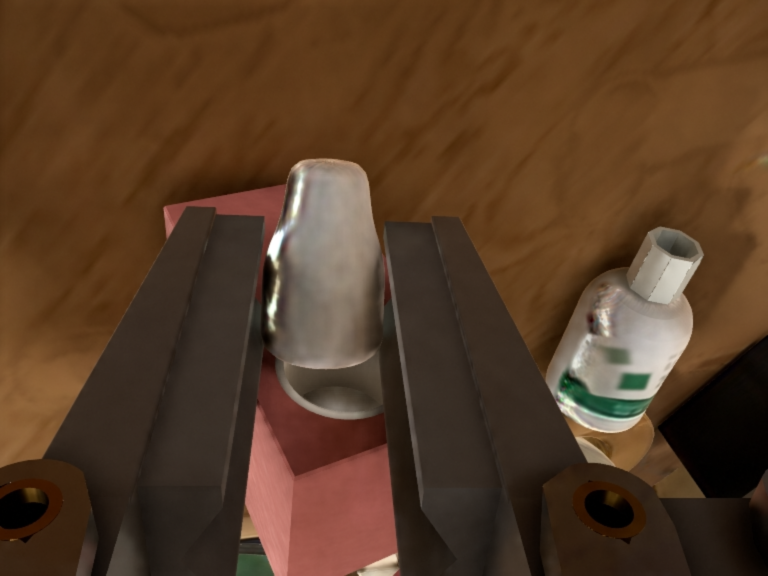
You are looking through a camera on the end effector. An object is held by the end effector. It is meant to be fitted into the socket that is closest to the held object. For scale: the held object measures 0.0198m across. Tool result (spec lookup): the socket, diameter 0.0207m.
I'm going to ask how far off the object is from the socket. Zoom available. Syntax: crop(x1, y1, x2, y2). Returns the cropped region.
crop(150, 110, 560, 520)
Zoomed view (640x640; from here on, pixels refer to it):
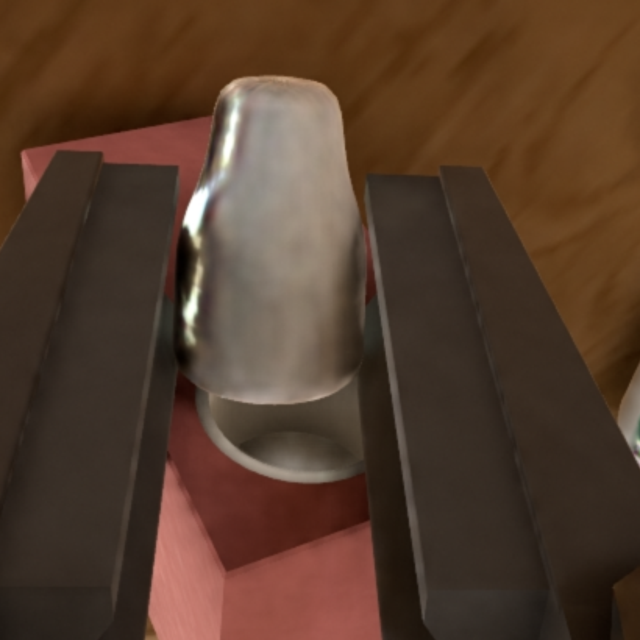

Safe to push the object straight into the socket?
Not yet. Swing the object's tail end 2 degrees to the right and 22 degrees toward the viewer, pivoting on its leading end. Shift the object 4 mm to the right. Then push it straight in.
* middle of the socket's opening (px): (305, 396)
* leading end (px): (267, 369)
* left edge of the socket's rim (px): (209, 386)
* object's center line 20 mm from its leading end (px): (278, 185)
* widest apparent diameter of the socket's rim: 192 px
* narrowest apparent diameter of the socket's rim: 142 px
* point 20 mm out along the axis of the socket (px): (323, 257)
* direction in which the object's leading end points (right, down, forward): [-0.08, 0.94, 0.33]
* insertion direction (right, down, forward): [-0.12, 0.74, 0.66]
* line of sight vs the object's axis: 65 degrees
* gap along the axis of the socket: 4 mm
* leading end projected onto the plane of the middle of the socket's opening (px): (265, 395)
